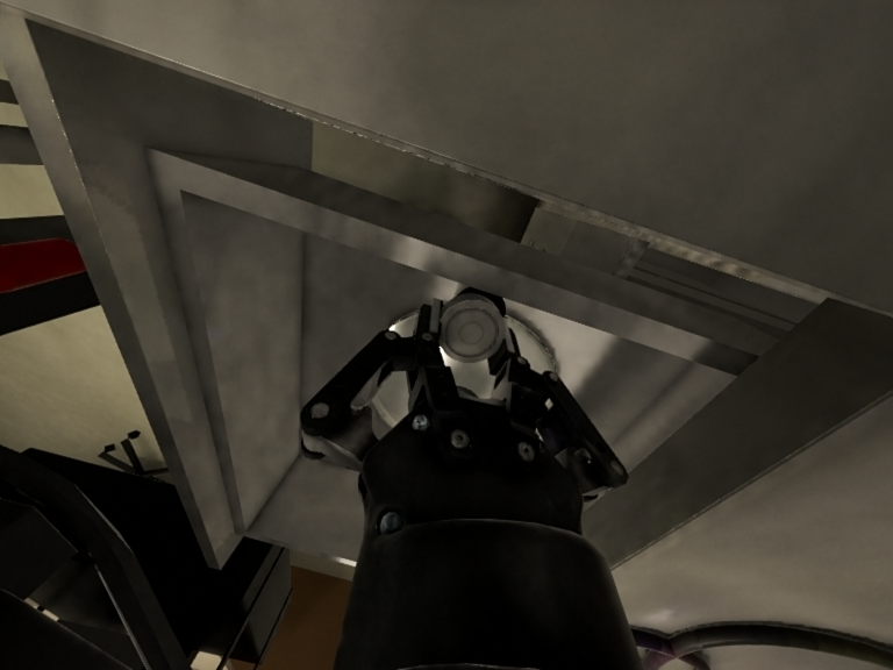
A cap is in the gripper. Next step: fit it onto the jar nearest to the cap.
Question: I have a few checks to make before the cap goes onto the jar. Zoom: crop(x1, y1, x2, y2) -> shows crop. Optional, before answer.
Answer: crop(390, 240, 540, 390)
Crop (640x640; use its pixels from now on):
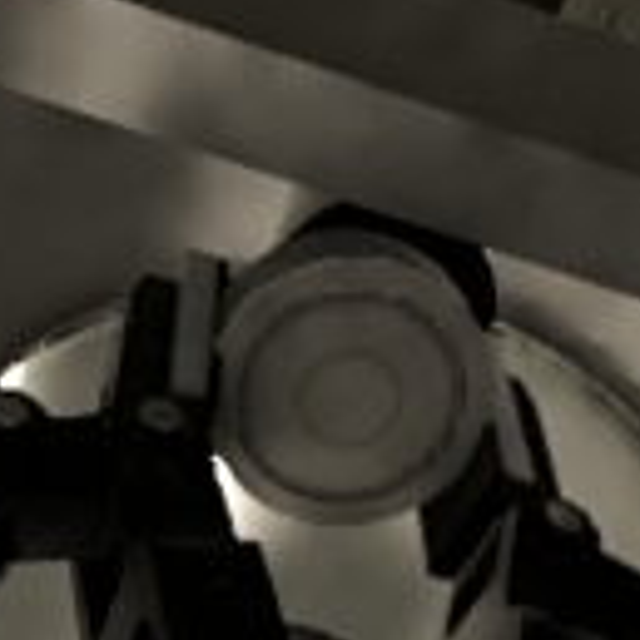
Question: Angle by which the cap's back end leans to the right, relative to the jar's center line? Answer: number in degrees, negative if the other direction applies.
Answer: 10
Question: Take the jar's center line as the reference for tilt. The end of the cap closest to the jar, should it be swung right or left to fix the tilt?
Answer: It should be swung right.
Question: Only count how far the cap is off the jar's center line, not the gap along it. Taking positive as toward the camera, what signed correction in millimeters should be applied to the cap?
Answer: -4.8 mm
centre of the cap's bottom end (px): (337, 363)
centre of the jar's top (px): (379, 305)
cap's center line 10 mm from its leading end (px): (346, 391)
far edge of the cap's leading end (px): (333, 483)
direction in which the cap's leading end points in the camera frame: [-0.06, -0.43, 0.90]
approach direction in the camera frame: [0.11, -0.48, 0.87]
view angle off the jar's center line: 24 degrees
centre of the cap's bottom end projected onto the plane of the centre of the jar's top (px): (344, 279)
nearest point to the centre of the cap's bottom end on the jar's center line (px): (378, 394)
